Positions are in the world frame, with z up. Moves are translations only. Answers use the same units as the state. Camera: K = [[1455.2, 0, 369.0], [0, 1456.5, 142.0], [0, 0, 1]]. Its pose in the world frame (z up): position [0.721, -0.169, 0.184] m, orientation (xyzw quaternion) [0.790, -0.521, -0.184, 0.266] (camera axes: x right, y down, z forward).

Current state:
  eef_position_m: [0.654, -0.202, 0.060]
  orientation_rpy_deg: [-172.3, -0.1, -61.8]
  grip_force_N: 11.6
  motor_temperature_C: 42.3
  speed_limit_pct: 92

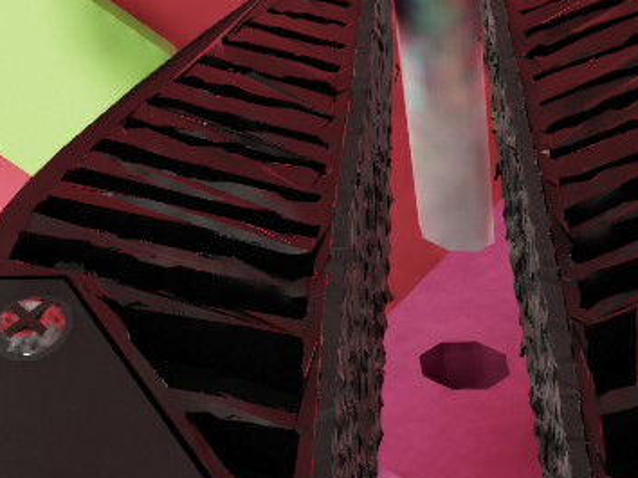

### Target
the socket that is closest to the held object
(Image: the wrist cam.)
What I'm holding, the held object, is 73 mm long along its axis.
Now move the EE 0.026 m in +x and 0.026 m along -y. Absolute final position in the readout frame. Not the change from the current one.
[0.680, -0.228, 0.060]

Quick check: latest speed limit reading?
92%

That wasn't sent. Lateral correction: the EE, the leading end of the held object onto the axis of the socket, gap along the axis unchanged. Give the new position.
[0.653, -0.200, 0.055]
